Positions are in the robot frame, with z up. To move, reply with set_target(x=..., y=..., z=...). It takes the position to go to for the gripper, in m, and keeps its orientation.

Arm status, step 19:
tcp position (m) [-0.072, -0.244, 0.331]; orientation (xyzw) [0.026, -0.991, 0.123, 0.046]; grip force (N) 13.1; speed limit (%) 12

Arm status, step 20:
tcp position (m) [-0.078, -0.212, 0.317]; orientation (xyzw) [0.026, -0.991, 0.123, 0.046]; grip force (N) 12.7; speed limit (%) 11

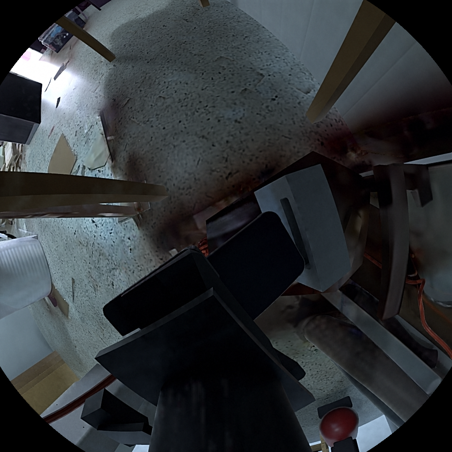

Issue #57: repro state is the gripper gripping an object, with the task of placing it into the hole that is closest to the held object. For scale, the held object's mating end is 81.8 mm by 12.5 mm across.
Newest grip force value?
12.7 N

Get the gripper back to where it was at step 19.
set_target(x=-0.072, y=-0.244, z=0.331)
